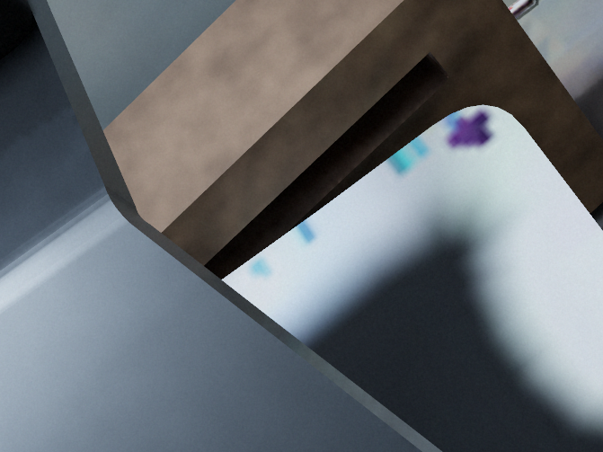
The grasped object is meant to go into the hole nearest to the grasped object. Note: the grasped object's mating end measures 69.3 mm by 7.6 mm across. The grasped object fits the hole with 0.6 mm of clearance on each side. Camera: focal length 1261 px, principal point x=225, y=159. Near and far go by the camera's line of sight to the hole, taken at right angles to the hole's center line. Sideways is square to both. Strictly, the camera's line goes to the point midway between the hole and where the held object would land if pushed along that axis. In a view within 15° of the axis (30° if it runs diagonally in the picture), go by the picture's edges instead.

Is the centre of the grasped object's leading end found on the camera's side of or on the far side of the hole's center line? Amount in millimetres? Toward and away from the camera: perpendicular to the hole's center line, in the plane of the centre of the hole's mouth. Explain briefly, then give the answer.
Leading end at x=328, y=217, hole at x=285, y=211
Gap along the axis ≈ 3.6 mm
Pushed straight in, it lands at x=318, y=204
Its miss has a component of 15.0 px away from the camera
Scale that way ≈ 3.7 px/mm
Offset = 15.0 / 3.7 = 4.1 mm
Answer: 4.1 mm to the far side
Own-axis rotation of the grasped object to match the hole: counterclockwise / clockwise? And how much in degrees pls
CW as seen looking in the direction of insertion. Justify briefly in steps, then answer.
Across its leading end, its midline runs from x=191, y=316 to x=474, y=112
Matched to the hole, that would run from x=193, y=318 to x=472, y=110
So it's rolled about 1° clockwise
Answer: 1° counterclockwise
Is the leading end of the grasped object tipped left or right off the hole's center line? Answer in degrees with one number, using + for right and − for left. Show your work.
Leading end at x=328, y=217
30 mm back along its center line: x=402, y=354
If it were straight, that would be at x=429, y=339
The difference has a component of 29.9 px left
At about 6.62 px/mm, that's 29.9 / 6.62 = 4.5 mm
Its rear end leans asin(4.5 / 30) = 9° that way, so its leading end points right
Answer: +9
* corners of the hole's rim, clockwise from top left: x=121, y=343, x=429, y=51, x=451, y=77, x=151, y=359
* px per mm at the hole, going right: 6.0
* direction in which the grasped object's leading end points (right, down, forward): [-0.31, -0.66, 0.68]
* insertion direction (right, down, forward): [-0.45, -0.59, 0.67]
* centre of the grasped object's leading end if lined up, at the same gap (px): x=295, y=224
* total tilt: 9°
